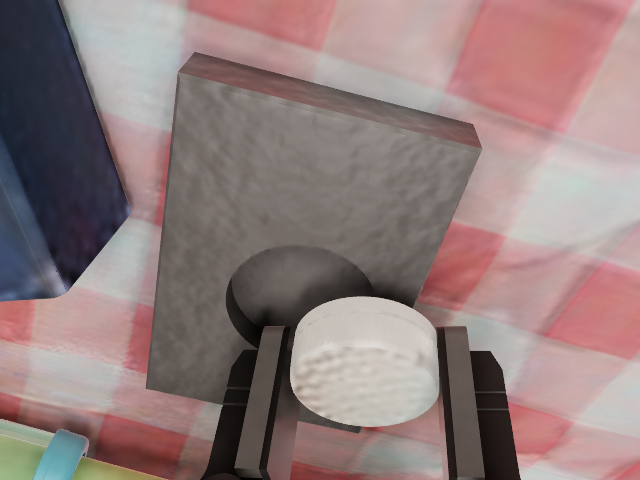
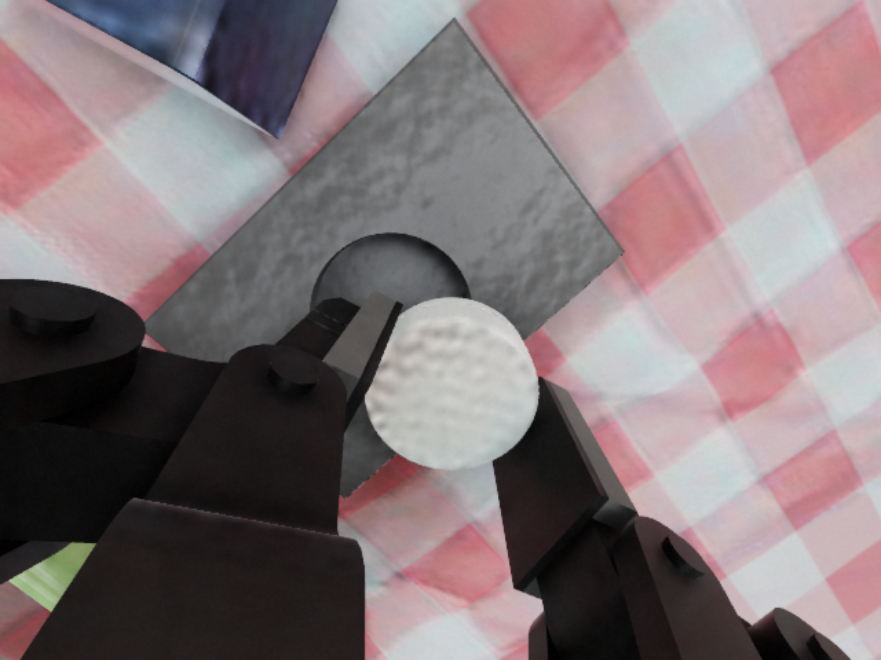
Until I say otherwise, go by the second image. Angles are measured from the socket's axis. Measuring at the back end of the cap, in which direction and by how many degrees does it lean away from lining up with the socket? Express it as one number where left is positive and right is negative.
+7°

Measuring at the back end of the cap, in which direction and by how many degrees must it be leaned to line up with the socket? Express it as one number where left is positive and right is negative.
-7°

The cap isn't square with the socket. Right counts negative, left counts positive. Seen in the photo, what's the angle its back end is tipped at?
7°

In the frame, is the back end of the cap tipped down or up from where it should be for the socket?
down

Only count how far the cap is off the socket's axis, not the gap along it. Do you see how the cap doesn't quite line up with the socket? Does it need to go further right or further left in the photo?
It needs to go further left.

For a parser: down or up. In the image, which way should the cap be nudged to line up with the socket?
up

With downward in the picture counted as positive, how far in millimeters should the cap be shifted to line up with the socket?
-11.4 mm
